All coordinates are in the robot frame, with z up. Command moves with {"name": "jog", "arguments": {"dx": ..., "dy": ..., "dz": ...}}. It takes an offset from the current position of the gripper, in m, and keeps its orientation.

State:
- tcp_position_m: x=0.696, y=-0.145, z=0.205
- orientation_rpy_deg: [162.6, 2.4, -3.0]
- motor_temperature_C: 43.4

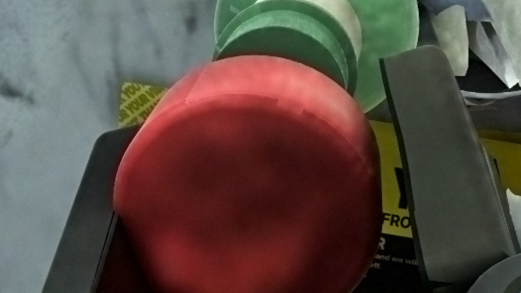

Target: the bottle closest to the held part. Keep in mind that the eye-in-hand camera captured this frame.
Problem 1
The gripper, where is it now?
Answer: x=0.696, y=-0.145, z=0.205
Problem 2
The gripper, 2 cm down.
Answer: {"name": "jog", "arguments": {"dx": 0.000, "dy": 0.000, "dz": -0.020}}
